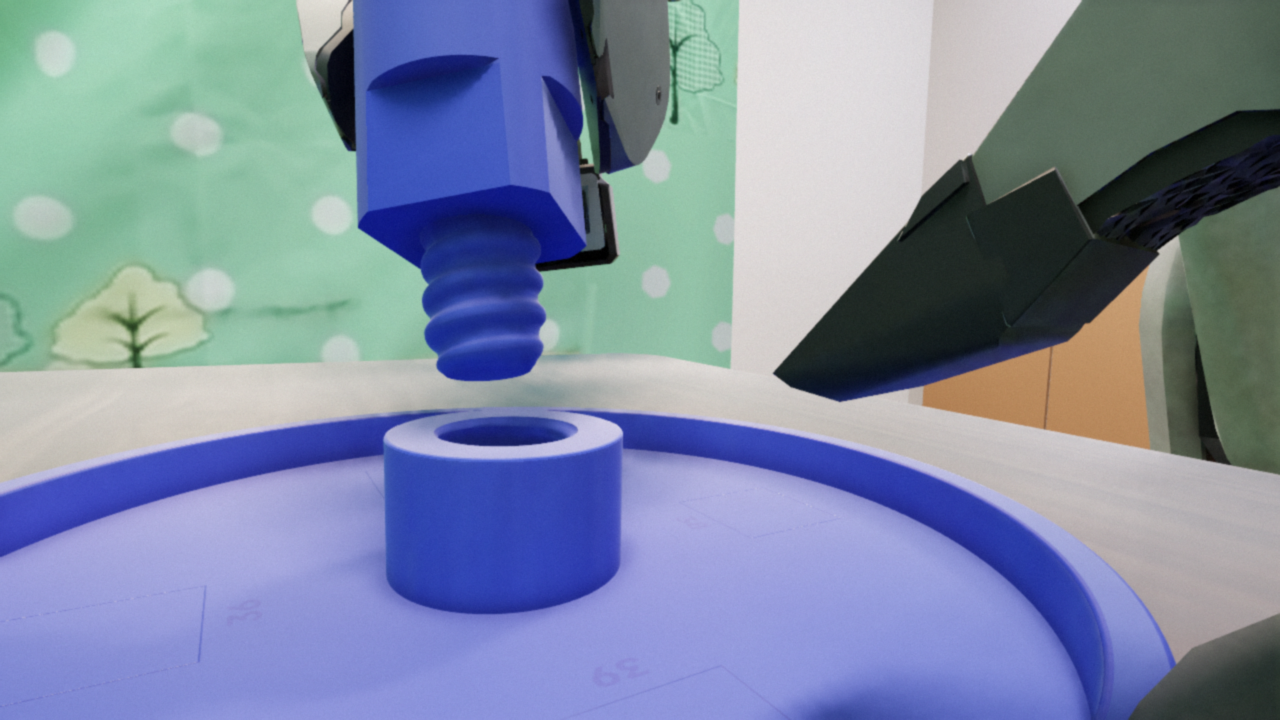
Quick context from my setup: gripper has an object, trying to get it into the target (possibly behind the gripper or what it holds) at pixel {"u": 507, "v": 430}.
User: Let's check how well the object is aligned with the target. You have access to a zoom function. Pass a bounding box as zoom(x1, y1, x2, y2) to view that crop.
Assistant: zoom(170, 0, 790, 620)
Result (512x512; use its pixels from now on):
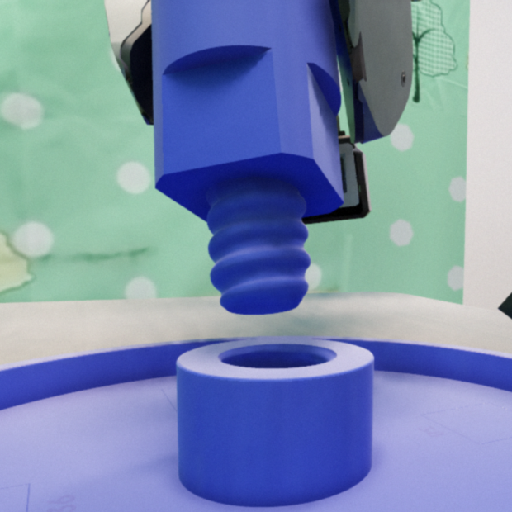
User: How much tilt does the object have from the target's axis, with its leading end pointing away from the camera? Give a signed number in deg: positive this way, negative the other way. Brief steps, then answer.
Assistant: If it were straight, the object would be seen about 83° from end-on
It's seen about 102° from end-on
Its tail end leans 102 - 83 = 19° further from the camera, so its leading end points nearer to the camera
Answer: -19
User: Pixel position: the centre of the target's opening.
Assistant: [279, 355]
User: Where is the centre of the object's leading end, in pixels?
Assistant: [262, 307]
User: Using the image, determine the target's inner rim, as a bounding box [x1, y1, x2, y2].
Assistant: [220, 344, 336, 368]
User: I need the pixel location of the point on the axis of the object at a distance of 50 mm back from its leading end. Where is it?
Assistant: [250, 101]
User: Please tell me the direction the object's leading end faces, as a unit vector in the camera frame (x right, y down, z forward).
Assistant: [0.11, 0.97, -0.21]
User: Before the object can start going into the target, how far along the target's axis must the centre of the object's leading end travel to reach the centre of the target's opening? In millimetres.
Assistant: 11.4 mm
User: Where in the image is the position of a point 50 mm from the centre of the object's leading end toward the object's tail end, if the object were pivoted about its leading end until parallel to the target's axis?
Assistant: [261, 69]
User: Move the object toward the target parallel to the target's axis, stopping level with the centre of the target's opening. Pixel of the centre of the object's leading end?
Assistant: [262, 358]
